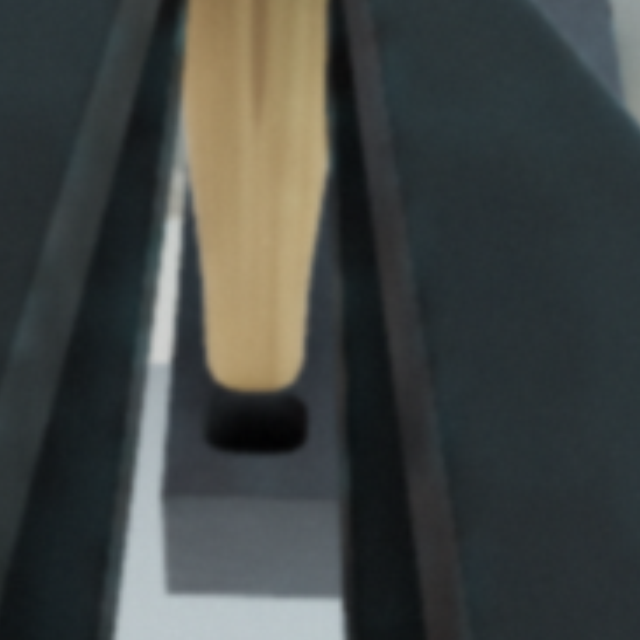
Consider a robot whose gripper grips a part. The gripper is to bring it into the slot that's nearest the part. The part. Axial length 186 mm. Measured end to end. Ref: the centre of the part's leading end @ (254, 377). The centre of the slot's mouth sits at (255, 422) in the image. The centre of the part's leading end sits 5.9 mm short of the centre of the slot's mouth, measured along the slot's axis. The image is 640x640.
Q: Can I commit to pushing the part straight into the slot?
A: Not yet. Move the part 2.2 mm towards the camera. Then slide it straight in.
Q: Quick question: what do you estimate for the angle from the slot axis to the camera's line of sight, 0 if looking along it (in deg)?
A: 16 degrees
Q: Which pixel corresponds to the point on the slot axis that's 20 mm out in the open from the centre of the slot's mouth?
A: (259, 352)
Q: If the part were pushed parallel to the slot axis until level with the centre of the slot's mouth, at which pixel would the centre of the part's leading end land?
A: (253, 397)
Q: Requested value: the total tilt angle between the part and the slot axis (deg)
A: 1 degree
